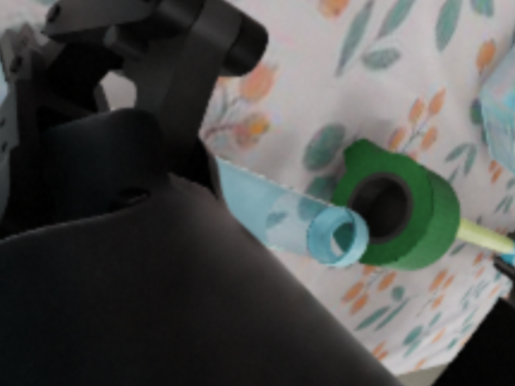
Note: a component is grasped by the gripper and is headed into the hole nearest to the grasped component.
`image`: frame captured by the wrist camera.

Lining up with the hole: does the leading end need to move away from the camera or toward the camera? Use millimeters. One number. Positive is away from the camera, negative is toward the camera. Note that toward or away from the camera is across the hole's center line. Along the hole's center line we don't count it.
0.8

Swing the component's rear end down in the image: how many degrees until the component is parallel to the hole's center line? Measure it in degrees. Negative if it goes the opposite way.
1

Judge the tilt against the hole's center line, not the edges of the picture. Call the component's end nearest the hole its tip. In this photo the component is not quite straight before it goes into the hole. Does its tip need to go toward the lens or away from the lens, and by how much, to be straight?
Away from the lens, 7°

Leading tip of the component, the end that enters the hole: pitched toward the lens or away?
Toward the lens

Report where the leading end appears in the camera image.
[346, 239]

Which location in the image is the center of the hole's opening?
[378, 207]

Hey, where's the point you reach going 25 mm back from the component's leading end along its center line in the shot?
[317, 230]

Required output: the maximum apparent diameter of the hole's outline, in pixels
62

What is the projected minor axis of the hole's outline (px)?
53

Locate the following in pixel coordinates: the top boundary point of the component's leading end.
[355, 213]

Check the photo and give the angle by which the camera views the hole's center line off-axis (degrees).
29
